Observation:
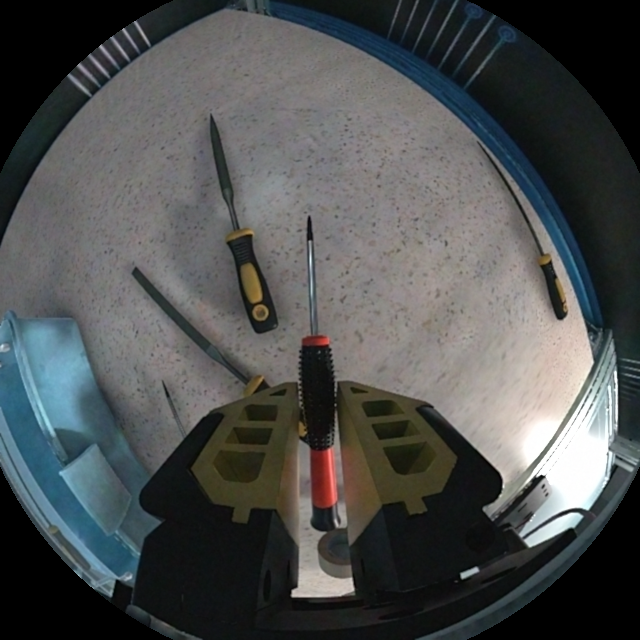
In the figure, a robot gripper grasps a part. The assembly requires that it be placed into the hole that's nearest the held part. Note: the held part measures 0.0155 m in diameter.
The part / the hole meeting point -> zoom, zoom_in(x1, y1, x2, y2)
zoom_in(230, 430, 400, 600)
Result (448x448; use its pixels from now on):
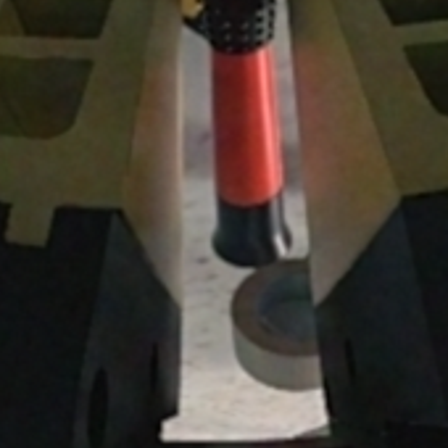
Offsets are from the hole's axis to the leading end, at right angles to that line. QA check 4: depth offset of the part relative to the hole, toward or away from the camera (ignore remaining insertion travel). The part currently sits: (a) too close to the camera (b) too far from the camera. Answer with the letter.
a
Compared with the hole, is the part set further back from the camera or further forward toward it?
Further forward
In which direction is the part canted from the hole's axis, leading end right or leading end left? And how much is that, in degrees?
1° right
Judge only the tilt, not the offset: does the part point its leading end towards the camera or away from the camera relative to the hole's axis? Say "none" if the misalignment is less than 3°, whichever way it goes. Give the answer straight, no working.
towards
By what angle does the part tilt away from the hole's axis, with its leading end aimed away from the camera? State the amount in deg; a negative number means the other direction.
-4
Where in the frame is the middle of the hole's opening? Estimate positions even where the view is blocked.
[300, 304]
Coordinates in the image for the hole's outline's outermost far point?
[299, 274]
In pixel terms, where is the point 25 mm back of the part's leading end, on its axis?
[246, 152]
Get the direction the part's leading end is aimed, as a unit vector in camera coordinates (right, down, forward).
[0.05, 1.00, -0.02]
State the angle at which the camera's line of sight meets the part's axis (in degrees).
43
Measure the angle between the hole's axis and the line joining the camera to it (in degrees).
34
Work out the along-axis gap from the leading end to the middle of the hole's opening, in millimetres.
32.5
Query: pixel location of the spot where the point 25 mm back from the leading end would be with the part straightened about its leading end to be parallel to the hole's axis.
[247, 159]
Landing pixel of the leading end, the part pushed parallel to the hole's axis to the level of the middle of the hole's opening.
[256, 325]
